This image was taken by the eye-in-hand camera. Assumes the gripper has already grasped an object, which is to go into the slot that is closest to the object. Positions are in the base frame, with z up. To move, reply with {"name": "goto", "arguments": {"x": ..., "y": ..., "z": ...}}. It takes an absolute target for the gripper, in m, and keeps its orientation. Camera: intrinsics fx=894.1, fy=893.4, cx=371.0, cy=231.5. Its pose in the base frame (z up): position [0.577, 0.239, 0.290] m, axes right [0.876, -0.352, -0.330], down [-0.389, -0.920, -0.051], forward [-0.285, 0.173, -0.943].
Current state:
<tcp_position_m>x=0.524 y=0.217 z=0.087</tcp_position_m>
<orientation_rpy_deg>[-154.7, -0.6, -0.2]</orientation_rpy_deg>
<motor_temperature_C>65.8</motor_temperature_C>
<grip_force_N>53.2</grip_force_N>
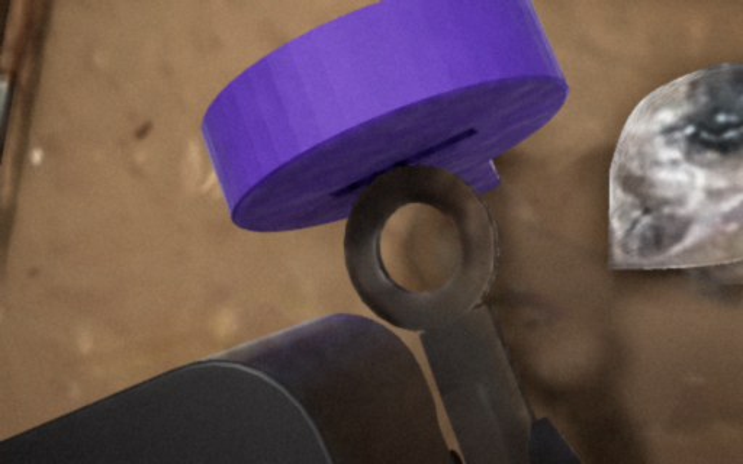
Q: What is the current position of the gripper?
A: x=0.524 y=0.217 z=0.087

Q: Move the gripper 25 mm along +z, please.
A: {"name": "goto", "arguments": {"x": 0.524, "y": 0.217, "z": 0.112}}

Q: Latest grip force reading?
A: 53.2 N
